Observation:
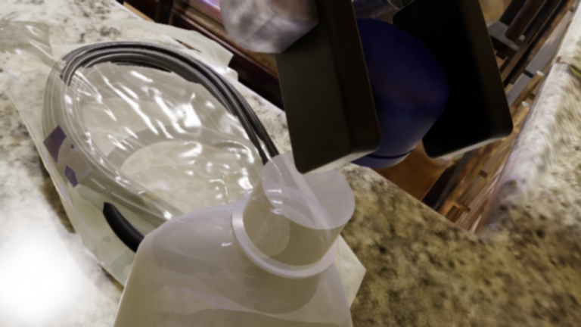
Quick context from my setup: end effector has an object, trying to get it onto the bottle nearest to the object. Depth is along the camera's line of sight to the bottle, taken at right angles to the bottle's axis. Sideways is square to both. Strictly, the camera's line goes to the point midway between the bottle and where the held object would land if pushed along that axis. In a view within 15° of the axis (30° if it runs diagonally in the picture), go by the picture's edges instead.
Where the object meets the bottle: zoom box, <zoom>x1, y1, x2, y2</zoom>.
<zoom>190, 20, 450, 280</zoom>
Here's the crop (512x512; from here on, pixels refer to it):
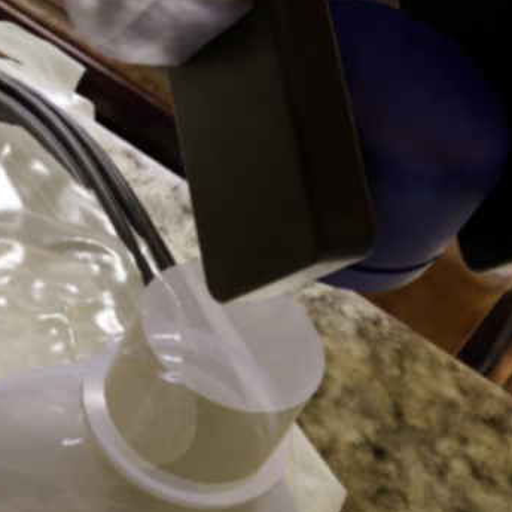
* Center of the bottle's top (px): [234, 332]
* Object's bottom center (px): [322, 191]
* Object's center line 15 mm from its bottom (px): [381, 100]
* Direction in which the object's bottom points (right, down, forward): [-0.36, 0.62, 0.69]
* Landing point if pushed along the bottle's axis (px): [247, 329]

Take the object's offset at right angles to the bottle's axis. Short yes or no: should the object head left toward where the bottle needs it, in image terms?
Yes

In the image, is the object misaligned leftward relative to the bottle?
No

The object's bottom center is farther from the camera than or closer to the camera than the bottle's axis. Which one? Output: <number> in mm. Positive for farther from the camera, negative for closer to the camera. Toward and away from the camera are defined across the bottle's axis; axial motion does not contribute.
+2

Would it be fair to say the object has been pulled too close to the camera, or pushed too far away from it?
pushed

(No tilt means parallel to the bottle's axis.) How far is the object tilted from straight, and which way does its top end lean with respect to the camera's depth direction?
3 degrees, top end toward the camera

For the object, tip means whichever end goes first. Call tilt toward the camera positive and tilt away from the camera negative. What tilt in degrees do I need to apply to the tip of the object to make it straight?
+3°

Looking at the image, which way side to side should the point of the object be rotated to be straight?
Right

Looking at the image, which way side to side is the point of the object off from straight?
Left
